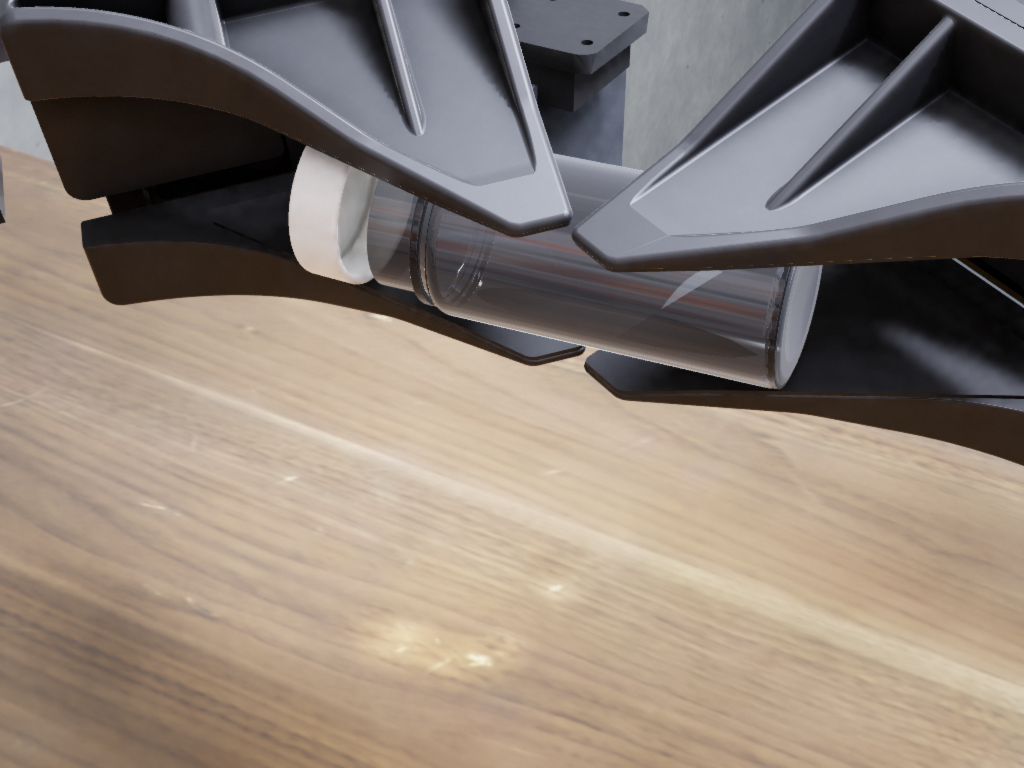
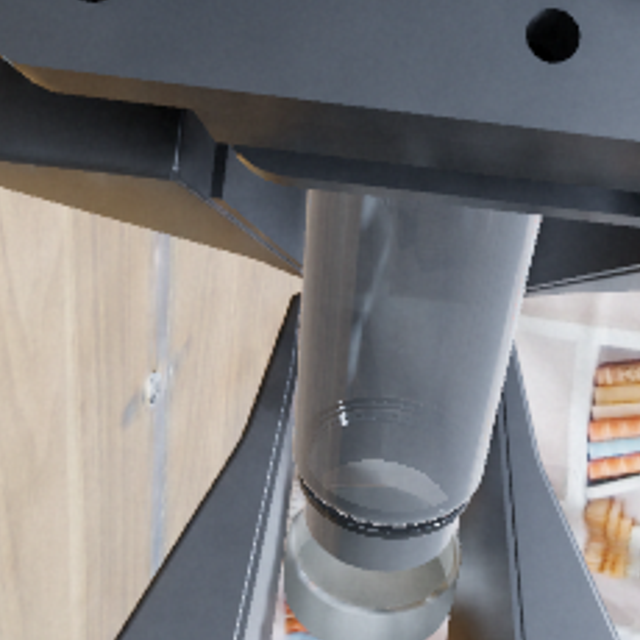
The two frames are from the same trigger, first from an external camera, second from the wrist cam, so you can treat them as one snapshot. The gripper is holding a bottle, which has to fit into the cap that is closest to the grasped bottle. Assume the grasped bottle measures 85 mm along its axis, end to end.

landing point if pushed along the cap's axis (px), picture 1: (372, 206)
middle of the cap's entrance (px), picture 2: (374, 540)
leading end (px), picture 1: (399, 213)

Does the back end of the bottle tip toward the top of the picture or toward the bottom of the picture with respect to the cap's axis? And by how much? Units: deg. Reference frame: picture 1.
2 deg up

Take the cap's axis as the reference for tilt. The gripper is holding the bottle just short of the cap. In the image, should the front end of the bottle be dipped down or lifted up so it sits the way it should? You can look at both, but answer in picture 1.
up

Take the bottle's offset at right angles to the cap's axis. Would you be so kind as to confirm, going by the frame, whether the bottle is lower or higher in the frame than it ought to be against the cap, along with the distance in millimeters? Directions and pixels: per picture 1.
Lower, 1.2 mm

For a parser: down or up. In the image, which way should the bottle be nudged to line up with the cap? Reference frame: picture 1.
up
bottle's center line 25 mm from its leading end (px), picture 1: (511, 237)
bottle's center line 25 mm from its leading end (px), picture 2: (394, 409)
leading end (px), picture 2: (380, 510)
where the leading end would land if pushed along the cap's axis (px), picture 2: (376, 534)
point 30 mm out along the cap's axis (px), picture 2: (392, 416)

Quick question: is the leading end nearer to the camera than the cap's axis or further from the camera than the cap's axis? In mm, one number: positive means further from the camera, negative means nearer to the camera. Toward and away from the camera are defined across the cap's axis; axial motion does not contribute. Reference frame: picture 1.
-1.5

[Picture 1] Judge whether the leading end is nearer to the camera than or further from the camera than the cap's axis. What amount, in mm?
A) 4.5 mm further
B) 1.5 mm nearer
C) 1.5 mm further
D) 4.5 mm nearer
B
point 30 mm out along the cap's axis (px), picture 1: (507, 234)
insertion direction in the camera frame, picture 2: [-0.12, 0.90, 0.41]
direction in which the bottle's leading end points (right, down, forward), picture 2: [-0.12, 0.88, 0.46]

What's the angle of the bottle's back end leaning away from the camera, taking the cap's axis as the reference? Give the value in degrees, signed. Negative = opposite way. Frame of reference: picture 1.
+2

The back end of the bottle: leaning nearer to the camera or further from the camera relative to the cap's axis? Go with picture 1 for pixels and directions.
further
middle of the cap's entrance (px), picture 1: (377, 202)
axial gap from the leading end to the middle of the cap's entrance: 6.2 mm
